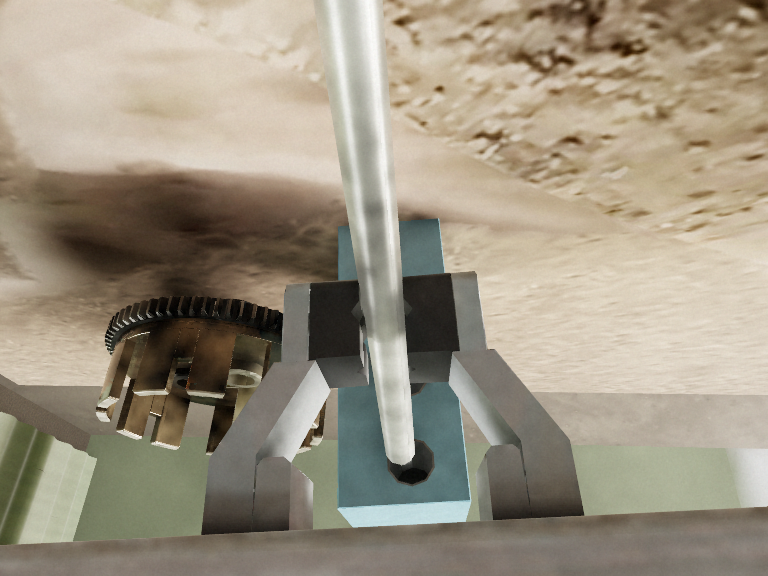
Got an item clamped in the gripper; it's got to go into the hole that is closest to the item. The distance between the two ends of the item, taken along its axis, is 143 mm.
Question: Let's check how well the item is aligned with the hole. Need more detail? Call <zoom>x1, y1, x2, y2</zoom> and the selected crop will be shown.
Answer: <zoom>330, 390, 450, 510</zoom>
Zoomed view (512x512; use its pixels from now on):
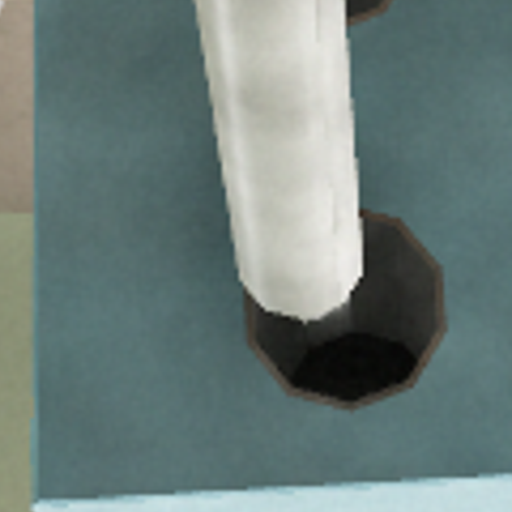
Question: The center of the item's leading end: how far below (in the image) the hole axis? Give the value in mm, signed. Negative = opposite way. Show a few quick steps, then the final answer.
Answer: Leading end at (300, 257), hole at (344, 305)
Gap along the axis ≈ 15.9 mm
Pushed straight in, it lands at (311, 313)
Its miss has a component of 8.0 px down in the image
Scale that way ≈ 13.41 px/mm
Offset = 8.0 / 13.41 = 0.6 mm
Final answer: 0.6
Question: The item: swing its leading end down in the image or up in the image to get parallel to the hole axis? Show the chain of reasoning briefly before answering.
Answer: Leading end at (300, 257)
20 mm back along its center line: (284, 120)
If it were straight, that would be at (283, 173)
The difference has a component of 54.5 px up in the image
At about 15.48 px/mm, that's 54.5 / 15.48 = 3.5 mm
Its rear end leans asin(3.5 / 20) = 10° that way, so its leading end points down in the image
Final answer: up
